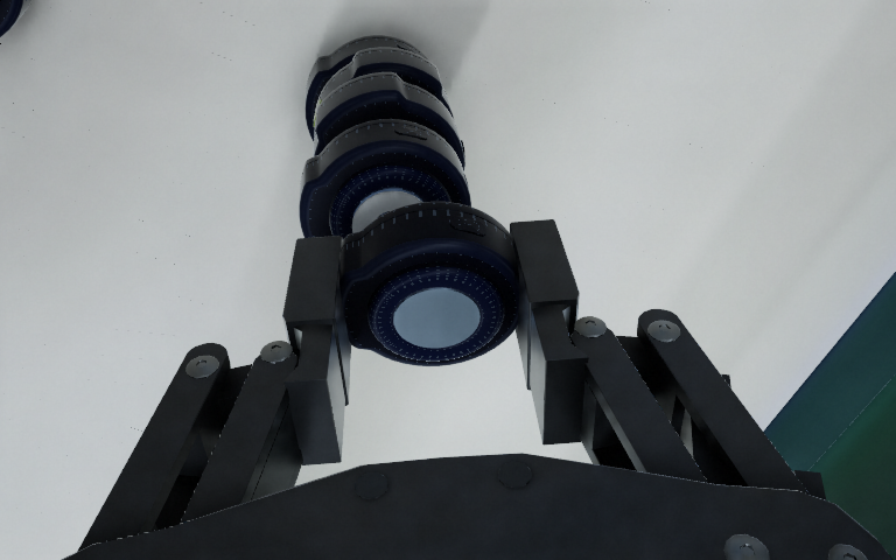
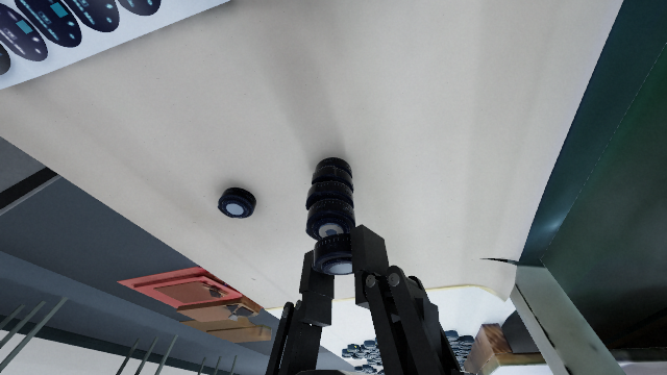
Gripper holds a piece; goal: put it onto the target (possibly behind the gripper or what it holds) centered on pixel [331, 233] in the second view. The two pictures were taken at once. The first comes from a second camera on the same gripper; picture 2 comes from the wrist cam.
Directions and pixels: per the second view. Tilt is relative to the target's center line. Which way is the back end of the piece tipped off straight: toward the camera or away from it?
The back end is tipped away from the camera.
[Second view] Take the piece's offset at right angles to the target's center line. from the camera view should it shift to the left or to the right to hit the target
to the left
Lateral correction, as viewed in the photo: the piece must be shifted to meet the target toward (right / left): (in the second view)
Left
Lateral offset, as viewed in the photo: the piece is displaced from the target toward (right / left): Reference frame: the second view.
Right
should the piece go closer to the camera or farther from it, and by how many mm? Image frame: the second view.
farther from the camera, 2.0 mm
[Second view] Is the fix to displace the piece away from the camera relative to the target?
Yes
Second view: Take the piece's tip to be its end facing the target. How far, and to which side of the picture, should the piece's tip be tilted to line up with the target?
4° to the right
